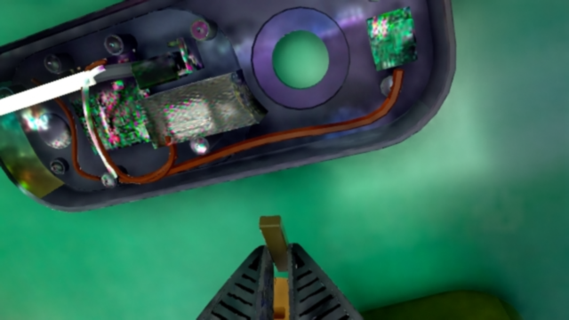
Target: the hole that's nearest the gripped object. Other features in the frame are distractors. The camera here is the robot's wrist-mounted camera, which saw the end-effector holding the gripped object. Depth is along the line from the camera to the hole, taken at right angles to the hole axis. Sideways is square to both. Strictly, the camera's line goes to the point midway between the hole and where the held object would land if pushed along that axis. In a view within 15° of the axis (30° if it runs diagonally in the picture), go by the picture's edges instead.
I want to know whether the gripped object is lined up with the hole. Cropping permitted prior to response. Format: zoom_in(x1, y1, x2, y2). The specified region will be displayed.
zoom_in(250, 200, 370, 320)
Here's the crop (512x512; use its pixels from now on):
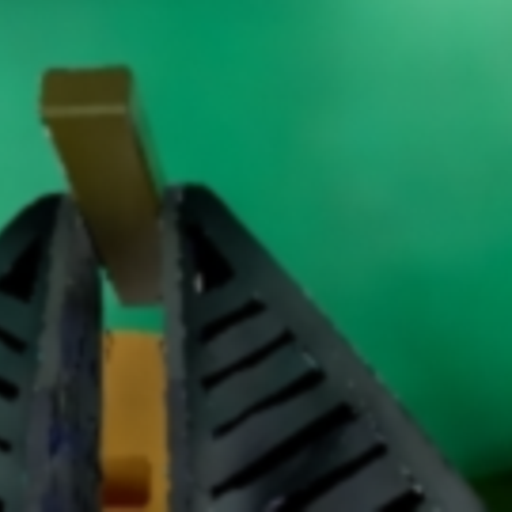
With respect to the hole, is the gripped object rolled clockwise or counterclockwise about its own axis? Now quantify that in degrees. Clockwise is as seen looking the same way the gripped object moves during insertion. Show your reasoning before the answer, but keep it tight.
Across its leading end, its midline runs from [118, 288] to [194, 286]
Matched to the hole, that would run from [118, 288] to [194, 286]
So it's rolled about 0°
Final answer: 0 deg
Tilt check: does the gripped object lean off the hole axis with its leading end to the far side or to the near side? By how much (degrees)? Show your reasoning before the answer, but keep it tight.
If it were straight, the gripped object would be seen about 25° from end-on
It's seen about 26° from end-on
Its tail end leans 26 - 25 = 1° to the far side, so its leading end points to the near side
Final answer: 1 deg to the near side
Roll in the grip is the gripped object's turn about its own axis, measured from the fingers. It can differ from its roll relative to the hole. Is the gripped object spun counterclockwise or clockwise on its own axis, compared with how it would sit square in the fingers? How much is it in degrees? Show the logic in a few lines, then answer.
Across its leading end, its midline runs from [118, 288] to [194, 286]
Square in the fingers, that would run from [118, 290] to [194, 284]
So it's rolled about 3° clockwise
Final answer: 3 deg clockwise
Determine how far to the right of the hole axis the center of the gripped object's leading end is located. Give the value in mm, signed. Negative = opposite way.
10.1
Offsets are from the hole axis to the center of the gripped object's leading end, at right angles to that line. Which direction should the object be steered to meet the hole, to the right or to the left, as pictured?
It should be steered to the left.
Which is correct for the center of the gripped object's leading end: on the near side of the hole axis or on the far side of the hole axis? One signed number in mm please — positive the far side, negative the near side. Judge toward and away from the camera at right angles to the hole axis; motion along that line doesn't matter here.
3.2
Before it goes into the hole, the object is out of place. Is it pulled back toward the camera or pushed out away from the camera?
Pushed out
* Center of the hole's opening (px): [112, 482]
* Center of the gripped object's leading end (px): [156, 287]
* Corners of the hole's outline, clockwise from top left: [76, 457], [151, 456], [150, 507], [73, 508]
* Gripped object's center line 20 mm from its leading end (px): [111, 163]
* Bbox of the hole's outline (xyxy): [73, 456, 151, 508]
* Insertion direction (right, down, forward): [0.17, 0.64, 0.75]
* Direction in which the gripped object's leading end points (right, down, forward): [0.16, 0.65, 0.74]
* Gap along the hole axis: 23.3 mm
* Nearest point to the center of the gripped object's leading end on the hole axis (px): [56, 387]
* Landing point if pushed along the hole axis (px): [197, 392]
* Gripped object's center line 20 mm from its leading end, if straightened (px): [108, 168]
